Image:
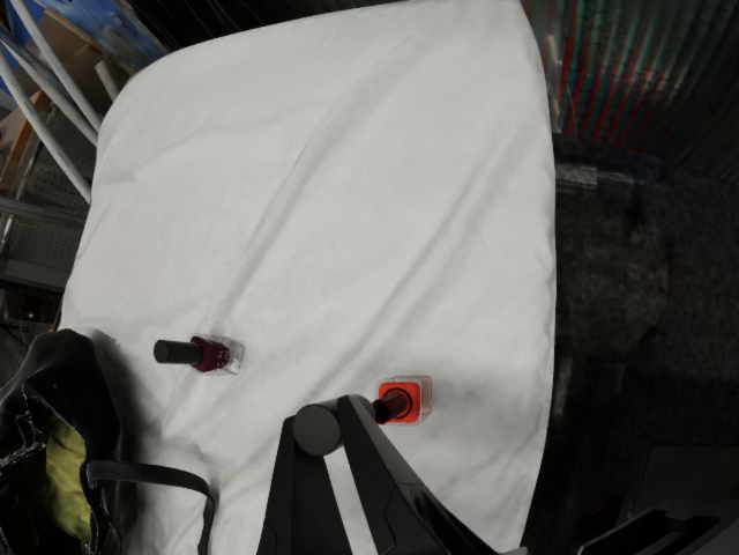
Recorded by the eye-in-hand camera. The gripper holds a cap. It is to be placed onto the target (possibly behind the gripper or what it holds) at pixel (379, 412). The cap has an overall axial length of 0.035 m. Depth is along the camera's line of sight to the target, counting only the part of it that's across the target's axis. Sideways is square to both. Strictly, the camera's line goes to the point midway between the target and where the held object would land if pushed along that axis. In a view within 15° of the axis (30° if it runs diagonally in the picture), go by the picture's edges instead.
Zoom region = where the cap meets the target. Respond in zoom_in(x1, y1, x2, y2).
zoom_in(290, 340, 420, 470)
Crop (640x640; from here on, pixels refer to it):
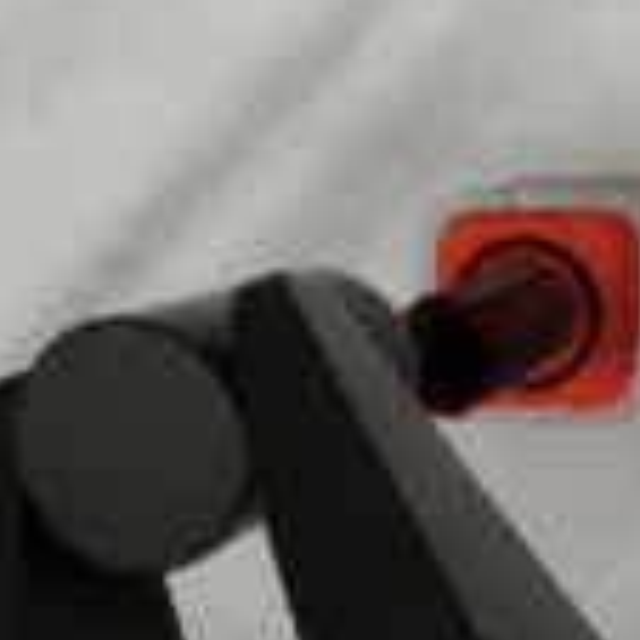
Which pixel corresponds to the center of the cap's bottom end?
[320, 369]
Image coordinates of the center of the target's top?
[441, 356]
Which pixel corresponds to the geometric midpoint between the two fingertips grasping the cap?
[147, 352]
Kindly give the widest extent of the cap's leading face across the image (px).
208 px
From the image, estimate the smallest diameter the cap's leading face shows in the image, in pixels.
192 px
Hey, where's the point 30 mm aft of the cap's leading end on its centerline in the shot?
[156, 436]
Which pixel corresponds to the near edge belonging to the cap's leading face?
[409, 327]
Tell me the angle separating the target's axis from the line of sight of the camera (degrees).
19°
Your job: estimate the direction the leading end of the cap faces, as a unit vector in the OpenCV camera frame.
[0.31, 0.21, 0.93]
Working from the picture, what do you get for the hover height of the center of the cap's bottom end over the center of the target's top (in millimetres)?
33 mm
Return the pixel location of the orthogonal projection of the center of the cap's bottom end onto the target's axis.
[320, 417]
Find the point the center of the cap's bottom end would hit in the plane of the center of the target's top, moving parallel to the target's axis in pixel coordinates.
[441, 317]
